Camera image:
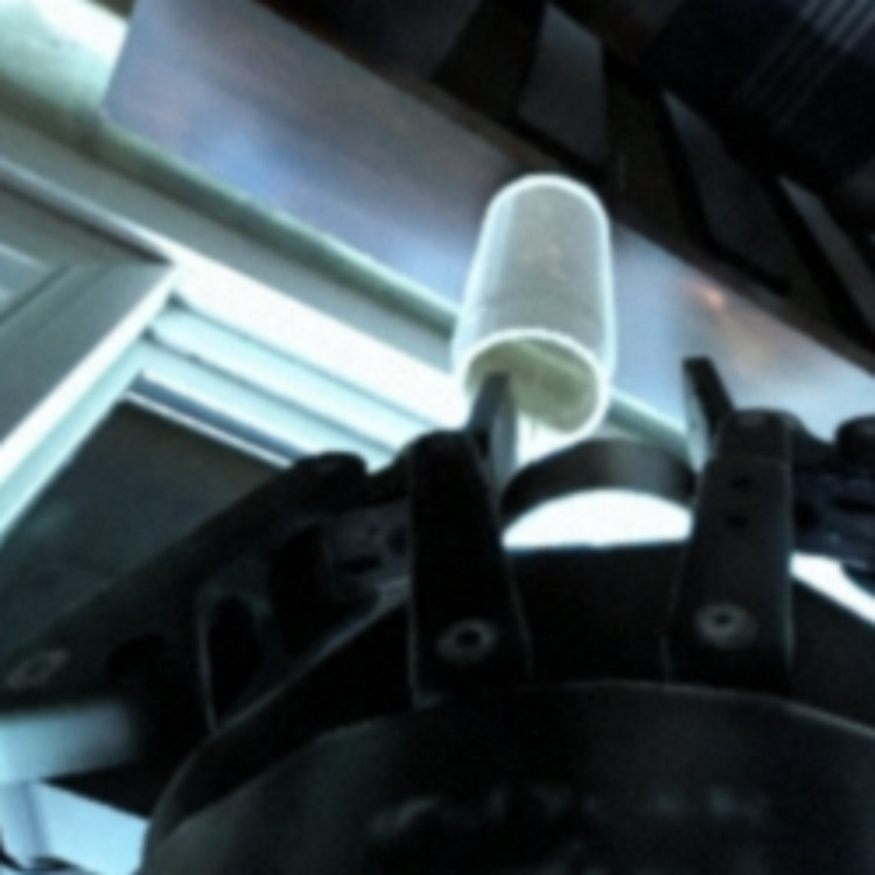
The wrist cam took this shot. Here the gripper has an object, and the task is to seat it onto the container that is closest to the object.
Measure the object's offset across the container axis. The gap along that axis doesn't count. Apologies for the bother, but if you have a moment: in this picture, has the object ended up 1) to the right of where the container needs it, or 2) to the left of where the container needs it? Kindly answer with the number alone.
1
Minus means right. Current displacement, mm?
-17.3 mm
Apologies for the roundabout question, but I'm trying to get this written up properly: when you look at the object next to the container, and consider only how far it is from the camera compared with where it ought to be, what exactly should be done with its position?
Move it closer to the camera
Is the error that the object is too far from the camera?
Yes
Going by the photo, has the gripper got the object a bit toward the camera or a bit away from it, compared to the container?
A bit away from the camera, 2.7 mm.
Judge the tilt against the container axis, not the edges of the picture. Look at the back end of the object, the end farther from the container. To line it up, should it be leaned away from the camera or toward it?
Away
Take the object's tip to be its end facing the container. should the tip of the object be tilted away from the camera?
no
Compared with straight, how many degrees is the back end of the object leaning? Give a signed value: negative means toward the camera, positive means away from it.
-3°
